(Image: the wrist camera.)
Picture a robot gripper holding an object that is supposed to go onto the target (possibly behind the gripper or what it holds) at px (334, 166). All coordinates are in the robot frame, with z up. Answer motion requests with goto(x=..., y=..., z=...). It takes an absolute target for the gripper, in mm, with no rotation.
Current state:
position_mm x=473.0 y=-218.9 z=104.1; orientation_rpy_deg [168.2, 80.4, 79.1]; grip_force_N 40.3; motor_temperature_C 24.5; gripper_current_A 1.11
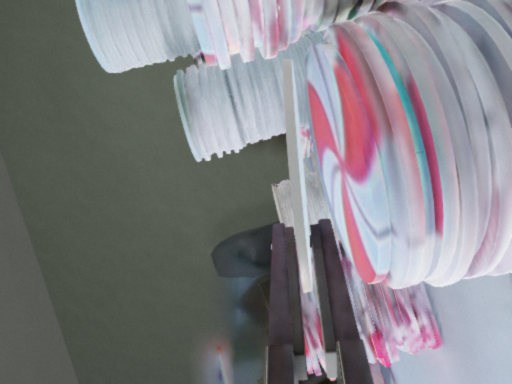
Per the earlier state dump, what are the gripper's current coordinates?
x=473.0 y=-218.9 z=104.1
